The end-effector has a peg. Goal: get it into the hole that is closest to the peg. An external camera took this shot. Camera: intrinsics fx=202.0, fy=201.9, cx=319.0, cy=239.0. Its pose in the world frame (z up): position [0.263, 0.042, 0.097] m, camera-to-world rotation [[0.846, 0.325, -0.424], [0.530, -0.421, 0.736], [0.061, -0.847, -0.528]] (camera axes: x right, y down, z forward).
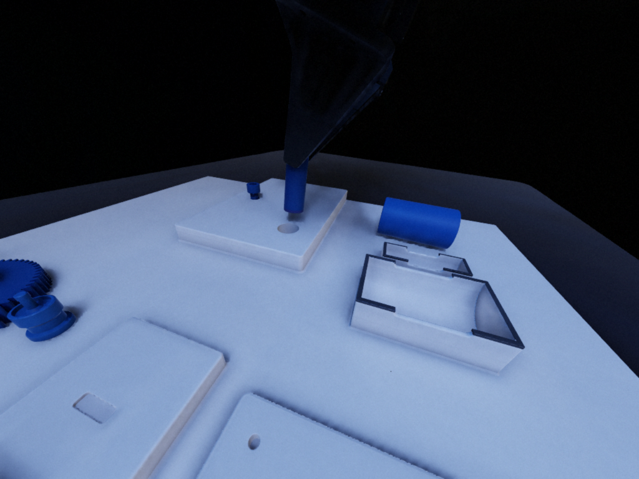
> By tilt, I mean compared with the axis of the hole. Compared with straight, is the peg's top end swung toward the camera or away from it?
The top end is swung away from the camera.
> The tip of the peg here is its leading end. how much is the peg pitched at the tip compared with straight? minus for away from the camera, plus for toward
+7°
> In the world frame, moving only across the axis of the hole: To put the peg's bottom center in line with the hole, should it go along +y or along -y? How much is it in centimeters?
1.0 cm -y
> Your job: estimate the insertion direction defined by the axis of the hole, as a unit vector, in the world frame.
[0.00, 0.00, -1.00]
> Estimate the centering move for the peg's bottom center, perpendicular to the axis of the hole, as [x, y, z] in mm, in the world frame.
[2.8, -10.5, 0.0]
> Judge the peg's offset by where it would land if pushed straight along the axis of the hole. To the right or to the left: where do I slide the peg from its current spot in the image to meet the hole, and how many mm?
To the left, 4 mm
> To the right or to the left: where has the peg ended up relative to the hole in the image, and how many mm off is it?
To the right, 4 mm
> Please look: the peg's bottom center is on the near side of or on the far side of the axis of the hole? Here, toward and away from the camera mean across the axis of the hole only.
Far side
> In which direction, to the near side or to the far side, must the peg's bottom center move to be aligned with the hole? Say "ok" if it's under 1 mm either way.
Near side
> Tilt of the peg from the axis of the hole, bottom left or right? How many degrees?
5° left
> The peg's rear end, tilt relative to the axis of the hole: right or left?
Right
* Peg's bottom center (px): (293, 210)
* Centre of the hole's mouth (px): (288, 228)
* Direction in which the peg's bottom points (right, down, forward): [-0.13, 0.90, 0.41]
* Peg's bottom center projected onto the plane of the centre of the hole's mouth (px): (293, 222)
